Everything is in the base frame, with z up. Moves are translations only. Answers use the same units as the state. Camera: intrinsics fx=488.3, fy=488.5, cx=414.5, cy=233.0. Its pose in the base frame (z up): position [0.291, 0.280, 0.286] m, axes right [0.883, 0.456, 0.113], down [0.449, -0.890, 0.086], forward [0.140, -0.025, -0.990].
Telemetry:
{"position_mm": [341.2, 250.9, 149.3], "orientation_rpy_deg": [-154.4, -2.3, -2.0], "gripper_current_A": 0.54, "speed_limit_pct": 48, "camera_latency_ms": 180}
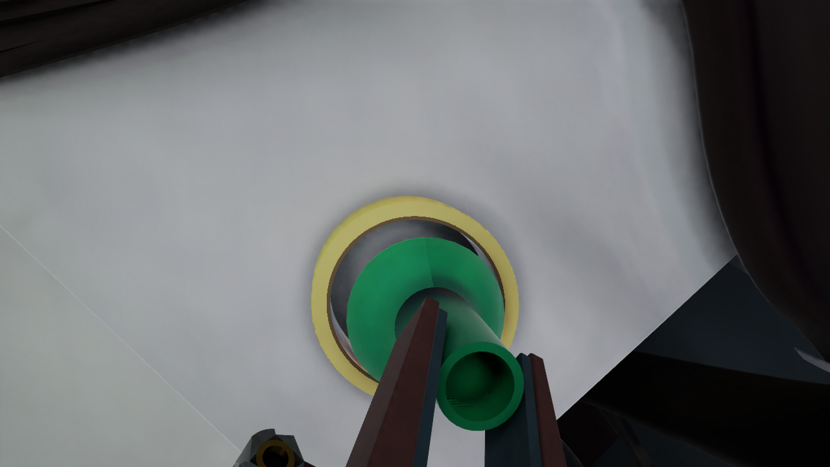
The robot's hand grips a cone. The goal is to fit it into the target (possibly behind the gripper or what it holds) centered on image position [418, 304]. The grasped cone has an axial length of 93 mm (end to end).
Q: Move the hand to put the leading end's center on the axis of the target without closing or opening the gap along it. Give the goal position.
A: [337.1, 253.0, 149.3]

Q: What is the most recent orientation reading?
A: [-154.4, -2.3, -2.0]
